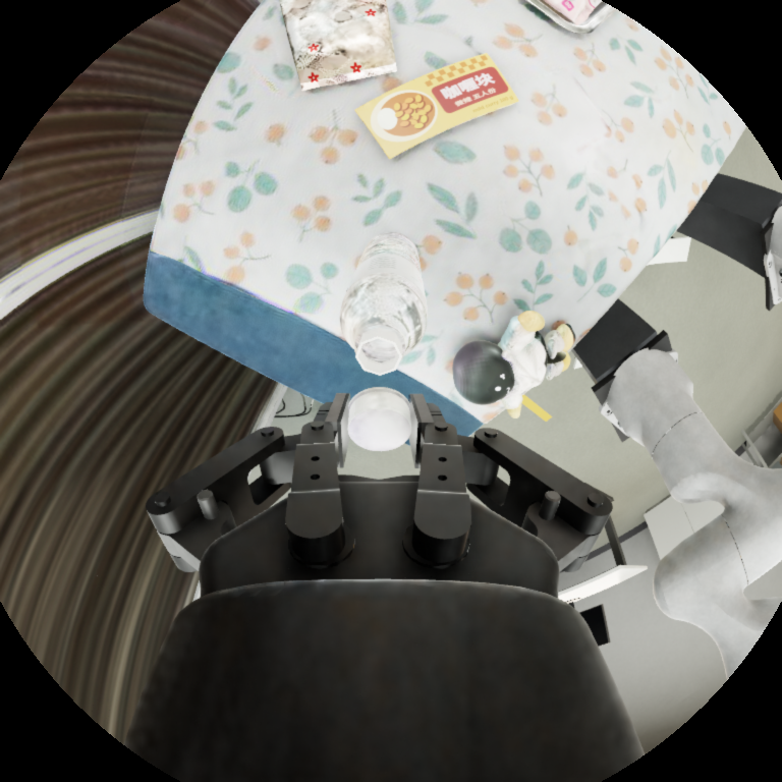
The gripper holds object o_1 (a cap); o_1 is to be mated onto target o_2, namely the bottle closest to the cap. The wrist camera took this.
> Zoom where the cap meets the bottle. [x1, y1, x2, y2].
[300, 300, 450, 450]
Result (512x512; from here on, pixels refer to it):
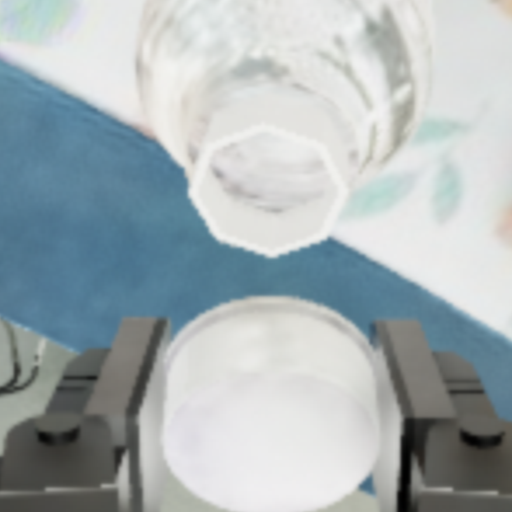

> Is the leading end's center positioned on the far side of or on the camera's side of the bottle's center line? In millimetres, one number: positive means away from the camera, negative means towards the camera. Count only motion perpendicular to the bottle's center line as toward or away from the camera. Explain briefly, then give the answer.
Leading end at x=270, y=379, bottle at x=267, y=192
Gap along the axis ≈ 30.9 mm
Pushed straight on, it lands at x=282, y=252
Its miss has a component of 58.1 px away from the camera
Scale that way ≈ 4.97 px/mm
Offset = 58.1 / 4.97 = 11.7 mm
Answer: 11.7

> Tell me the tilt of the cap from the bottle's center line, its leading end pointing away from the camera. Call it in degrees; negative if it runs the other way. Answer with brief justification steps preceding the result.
If it were straight, the cap would be seen about 44° from end-on
It's seen about 43° from end-on
Its back end leans 44 - 43 = 1° towards the camera, so its leading end points away from the camera
Answer: 1
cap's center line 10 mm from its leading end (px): x=270, y=429
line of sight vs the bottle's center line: 34°
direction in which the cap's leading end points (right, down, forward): [-0.03, -0.64, 0.77]
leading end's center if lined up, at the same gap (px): x=253, y=316
